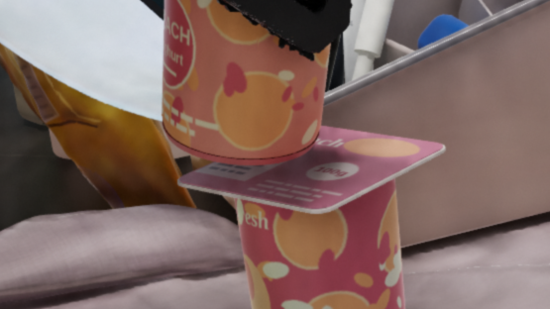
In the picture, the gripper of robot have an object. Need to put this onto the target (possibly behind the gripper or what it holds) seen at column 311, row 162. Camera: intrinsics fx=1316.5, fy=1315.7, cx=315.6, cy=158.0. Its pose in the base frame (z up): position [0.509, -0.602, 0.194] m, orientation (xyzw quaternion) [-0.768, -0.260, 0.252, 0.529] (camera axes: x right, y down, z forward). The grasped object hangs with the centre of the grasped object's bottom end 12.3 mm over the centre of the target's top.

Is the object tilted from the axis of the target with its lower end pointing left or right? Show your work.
Lower end at (240, 132)
30 mm back along its center line: (247, 41)
If it were straight, that would be at (227, 37)
The difference has a component of 19.0 px right
At about 3.33 px/mm, that's 19.0 / 3.33 = 5.7 mm
Its back end leans asin(5.7 / 30) = 11° that way, so its lower end points left
Answer: Left

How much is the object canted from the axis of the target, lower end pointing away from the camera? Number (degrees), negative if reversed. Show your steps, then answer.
If it were straight, the object would be seen about 73° from end-on
It's seen about 65° from end-on
Its back end leans 73 - 65 = 8° towards the camera, so its lower end points away from the camera
Answer: 8

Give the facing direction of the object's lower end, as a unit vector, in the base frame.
[-0.23, -0.04, -0.97]

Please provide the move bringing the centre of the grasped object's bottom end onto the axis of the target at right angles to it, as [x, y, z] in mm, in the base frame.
[15.2, 14.1, 0.0]

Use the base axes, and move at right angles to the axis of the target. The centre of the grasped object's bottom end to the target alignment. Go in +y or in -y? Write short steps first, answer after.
Move right ≈ 20.7 mm, along [0.70, 0.72, 0.00]
Move away from the camera ≈ -1.1 mm, along [-0.72, 0.70, 0.00]
y: 20.7 × 0.72 + -1.1 × 0.7 = 14.1 mm
Answer: +y

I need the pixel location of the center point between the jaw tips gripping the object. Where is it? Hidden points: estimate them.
(264, 5)

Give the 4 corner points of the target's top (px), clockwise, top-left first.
(169, 179), (304, 121), (453, 144), (321, 211)

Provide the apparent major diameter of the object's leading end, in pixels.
154

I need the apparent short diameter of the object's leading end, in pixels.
64

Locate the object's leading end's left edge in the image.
(163, 128)

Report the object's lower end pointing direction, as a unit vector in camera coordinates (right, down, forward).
[-0.09, 0.90, 0.43]

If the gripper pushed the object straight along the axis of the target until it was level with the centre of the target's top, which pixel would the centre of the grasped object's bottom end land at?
(245, 169)
